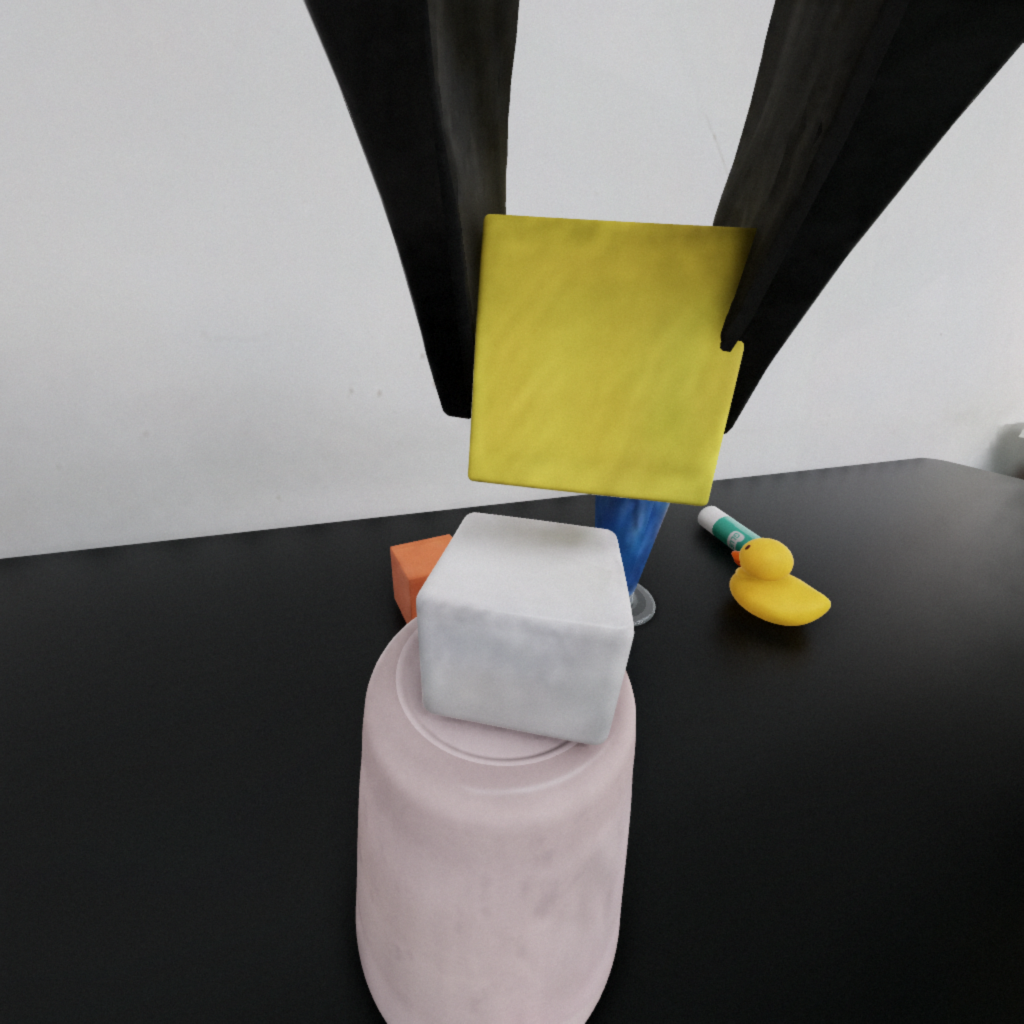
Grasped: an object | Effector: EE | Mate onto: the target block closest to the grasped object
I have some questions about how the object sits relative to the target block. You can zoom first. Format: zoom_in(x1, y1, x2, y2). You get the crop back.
zoom_in(290, 170, 870, 750)
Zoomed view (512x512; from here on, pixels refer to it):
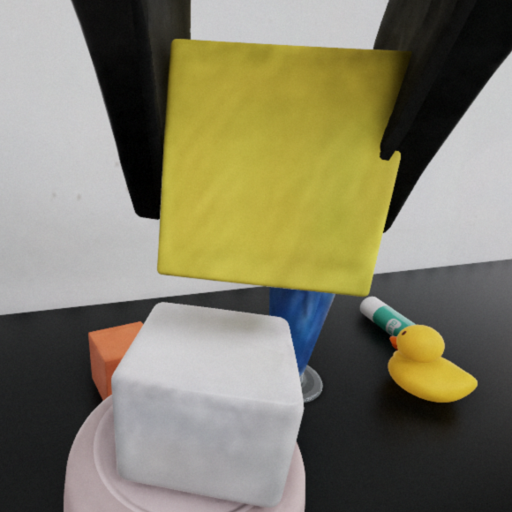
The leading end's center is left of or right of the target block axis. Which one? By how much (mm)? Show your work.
Leading end at [255, 271], target block at [214, 338]
Gap along the axis ≈ 12.8 mm
Pushed straight on, it lands at [248, 325]
Its miss has a component of 31.8 px right
Scale that way ≈ 4.71 px/mm
Offset = 31.8 / 4.71 = 6.8 mm
Answer: right, 6.8 mm
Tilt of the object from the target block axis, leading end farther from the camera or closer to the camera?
closer
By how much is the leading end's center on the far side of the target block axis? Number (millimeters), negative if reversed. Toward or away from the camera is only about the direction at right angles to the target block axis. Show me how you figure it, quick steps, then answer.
Leading end at [255, 271], target block at [214, 338]
Gap along the axis ≈ 12.8 mm
Pushed straight on, it lands at [248, 325]
Its miss has a component of 17.6 px farther from the camera
Scale that way ≈ 2.32 px/mm
Offset = 17.6 / 2.32 = 7.6 mm
Answer: 7.6
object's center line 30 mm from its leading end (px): [278, 111]
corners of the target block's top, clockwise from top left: [157, 298], [289, 314], [305, 403], [109, 373]
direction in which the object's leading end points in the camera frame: [-0.10, 0.96, 0.25]
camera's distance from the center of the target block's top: 7.2 cm
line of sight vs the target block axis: 59 degrees
